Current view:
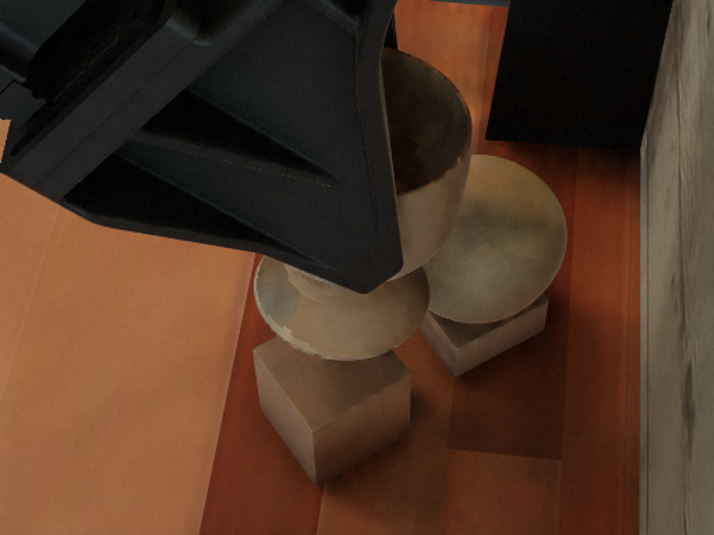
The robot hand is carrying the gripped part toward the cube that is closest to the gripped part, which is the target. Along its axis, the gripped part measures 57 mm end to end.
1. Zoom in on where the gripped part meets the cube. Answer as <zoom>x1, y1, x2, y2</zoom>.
<zoom>200, 170, 500, 470</zoom>
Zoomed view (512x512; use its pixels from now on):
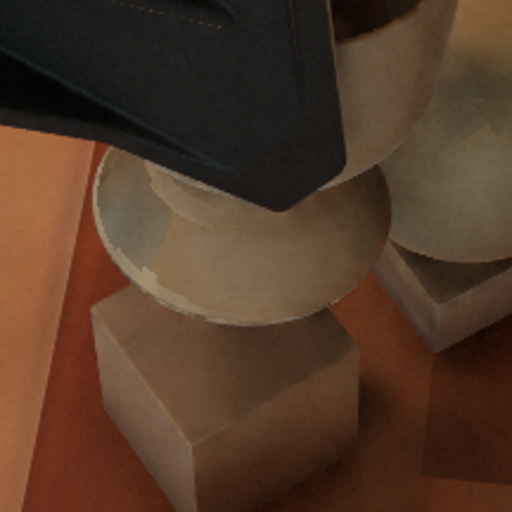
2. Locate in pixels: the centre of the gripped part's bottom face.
(241, 211)
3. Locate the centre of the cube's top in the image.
(223, 326)
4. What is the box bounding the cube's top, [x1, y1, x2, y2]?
[87, 212, 361, 447]
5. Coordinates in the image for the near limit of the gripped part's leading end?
(249, 330)
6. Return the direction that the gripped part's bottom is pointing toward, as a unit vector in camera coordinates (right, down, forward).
[-0.07, 0.65, 0.76]
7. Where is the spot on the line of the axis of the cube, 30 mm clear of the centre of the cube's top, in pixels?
(216, 210)
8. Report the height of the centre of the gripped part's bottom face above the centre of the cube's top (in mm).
24 mm
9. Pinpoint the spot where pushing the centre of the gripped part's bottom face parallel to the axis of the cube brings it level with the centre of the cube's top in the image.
(245, 301)
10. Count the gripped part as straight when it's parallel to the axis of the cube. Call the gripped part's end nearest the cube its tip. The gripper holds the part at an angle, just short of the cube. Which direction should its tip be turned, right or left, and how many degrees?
Right, 5 degrees
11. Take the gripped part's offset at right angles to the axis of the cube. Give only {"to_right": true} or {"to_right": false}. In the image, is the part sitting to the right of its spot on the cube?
{"to_right": true}
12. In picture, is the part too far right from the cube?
Yes
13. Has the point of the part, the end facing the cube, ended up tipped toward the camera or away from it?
Toward the camera
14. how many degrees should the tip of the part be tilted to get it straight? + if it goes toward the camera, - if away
-5°
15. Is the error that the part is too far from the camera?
Yes
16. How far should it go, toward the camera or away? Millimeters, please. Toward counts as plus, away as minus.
+4 mm
